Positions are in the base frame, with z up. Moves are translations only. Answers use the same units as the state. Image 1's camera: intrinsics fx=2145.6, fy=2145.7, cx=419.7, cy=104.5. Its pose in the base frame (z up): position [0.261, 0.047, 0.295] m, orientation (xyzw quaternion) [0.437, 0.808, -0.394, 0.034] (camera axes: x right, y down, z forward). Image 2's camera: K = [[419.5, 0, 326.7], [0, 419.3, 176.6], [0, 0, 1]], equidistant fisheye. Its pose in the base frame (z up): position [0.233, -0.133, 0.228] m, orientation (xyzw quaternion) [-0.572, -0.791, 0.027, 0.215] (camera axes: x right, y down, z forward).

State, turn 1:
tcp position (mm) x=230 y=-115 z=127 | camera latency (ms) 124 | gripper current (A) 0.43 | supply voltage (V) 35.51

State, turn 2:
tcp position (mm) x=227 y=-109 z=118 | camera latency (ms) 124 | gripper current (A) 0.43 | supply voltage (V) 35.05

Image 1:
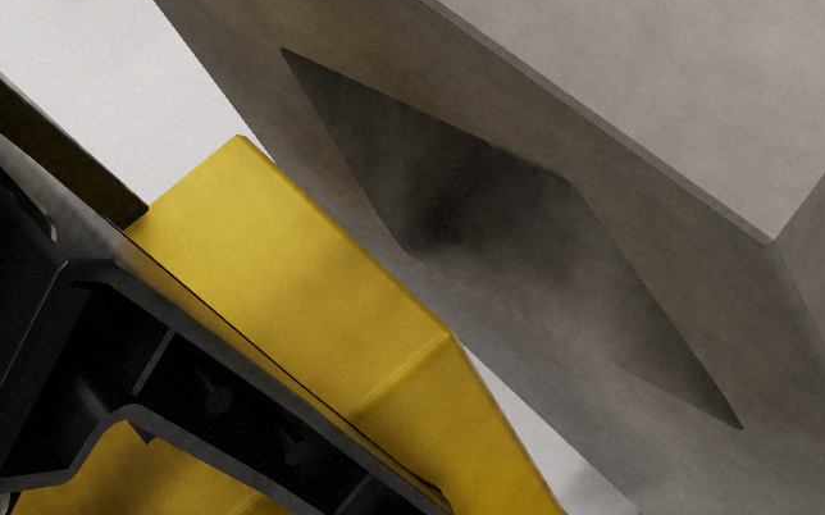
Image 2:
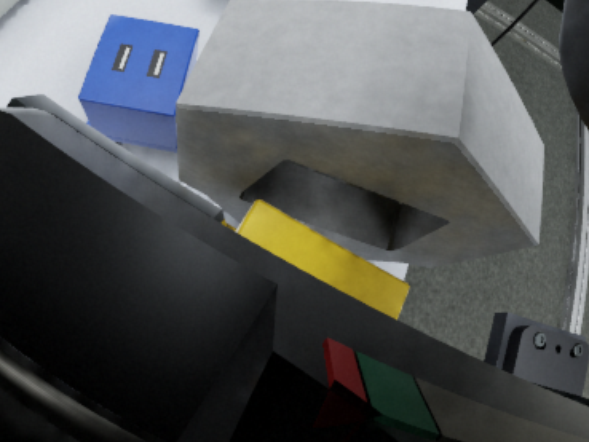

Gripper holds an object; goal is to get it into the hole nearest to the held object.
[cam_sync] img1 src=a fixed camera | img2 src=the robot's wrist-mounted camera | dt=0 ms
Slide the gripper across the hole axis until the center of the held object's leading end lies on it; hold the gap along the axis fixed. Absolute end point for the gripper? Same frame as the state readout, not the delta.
x=227 y=-105 z=123
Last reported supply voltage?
35.05 V
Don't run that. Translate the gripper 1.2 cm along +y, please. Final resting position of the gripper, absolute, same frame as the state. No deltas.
x=227 y=-97 z=118
